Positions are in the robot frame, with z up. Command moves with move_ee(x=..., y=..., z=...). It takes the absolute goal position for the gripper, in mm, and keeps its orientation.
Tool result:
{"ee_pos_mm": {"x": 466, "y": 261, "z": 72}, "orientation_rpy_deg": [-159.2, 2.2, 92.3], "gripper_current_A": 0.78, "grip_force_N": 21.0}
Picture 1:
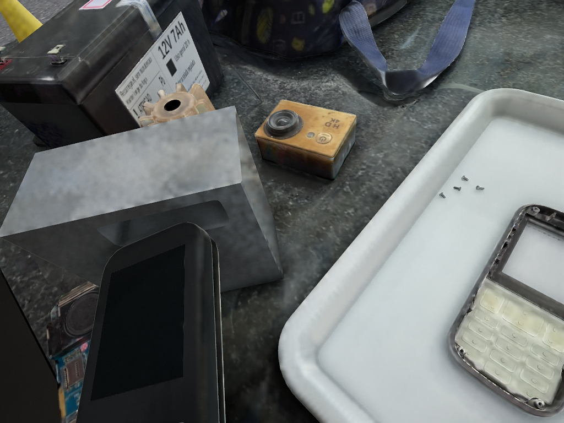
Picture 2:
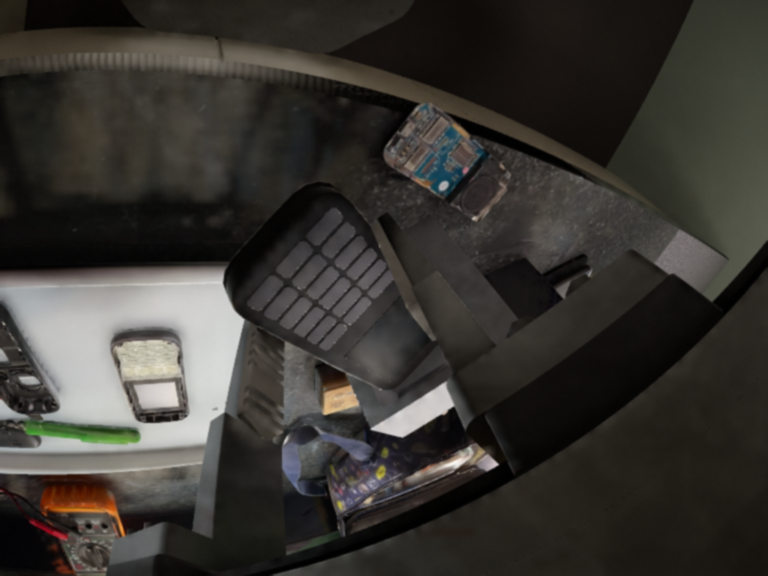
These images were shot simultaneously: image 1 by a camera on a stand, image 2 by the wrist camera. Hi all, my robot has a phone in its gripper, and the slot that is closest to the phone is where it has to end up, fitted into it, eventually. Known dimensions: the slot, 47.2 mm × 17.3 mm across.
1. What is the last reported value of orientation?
[-159.2, 2.2, 92.3]

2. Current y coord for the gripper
261
